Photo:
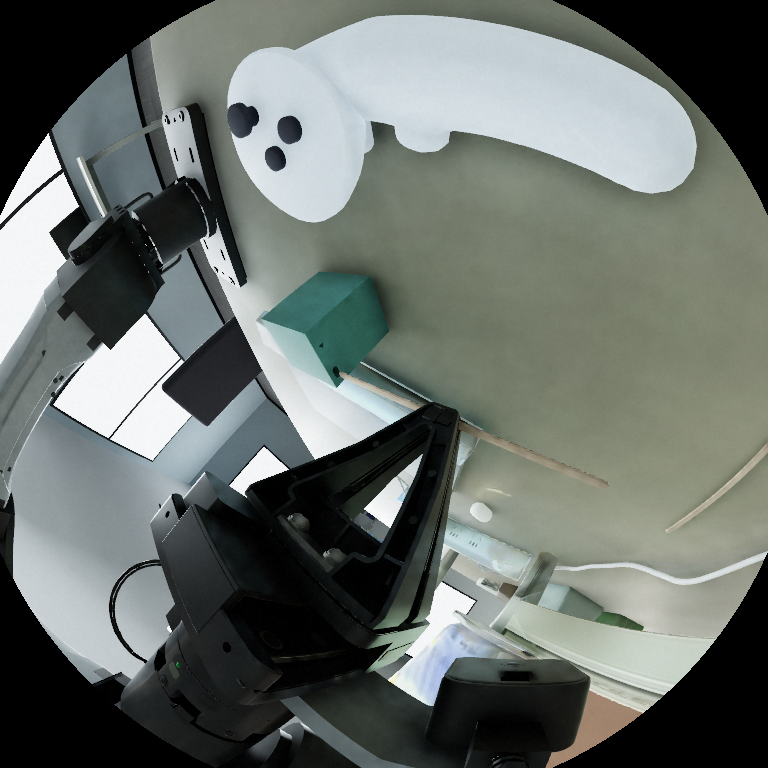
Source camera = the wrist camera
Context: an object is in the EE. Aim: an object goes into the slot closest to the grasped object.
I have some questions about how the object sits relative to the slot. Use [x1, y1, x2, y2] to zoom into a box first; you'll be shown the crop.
[300, 310, 400, 410]
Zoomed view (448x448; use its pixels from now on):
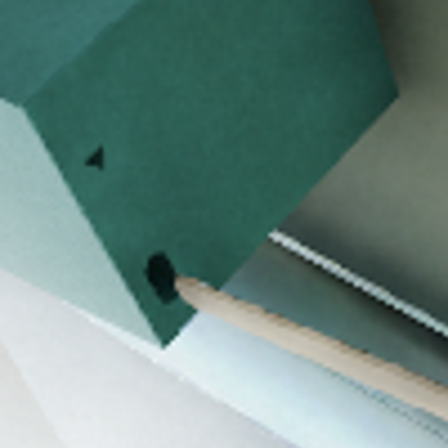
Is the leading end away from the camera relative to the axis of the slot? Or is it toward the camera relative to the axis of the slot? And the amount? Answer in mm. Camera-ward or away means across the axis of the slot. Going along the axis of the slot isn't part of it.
0 mm
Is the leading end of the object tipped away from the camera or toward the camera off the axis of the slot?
Away
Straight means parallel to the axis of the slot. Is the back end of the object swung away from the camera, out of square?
No
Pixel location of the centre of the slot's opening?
(163, 278)
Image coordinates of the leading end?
(179, 287)
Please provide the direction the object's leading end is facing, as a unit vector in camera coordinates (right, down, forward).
[-0.71, -0.28, 0.65]
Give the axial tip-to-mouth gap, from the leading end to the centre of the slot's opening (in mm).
3 mm
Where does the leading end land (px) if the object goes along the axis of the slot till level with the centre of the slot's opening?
(163, 279)
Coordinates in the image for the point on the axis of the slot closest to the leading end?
(179, 285)
